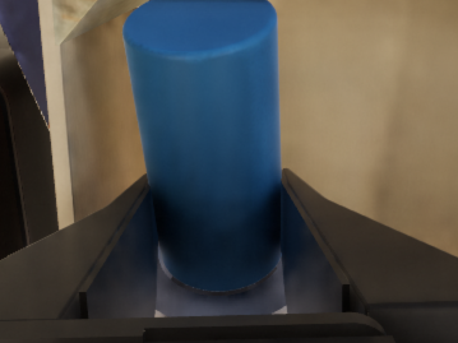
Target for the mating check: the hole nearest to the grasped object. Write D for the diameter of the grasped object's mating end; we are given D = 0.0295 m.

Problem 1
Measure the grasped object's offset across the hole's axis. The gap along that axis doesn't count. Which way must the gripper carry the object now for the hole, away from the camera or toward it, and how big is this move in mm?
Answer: Away from the camera, 3.1 mm.
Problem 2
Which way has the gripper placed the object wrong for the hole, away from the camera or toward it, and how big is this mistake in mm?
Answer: Toward the camera, 3.1 mm.
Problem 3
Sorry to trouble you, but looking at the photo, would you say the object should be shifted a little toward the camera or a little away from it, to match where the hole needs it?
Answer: away
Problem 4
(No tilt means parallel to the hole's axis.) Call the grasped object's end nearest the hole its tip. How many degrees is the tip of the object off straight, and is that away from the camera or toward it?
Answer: 4°, toward the camera
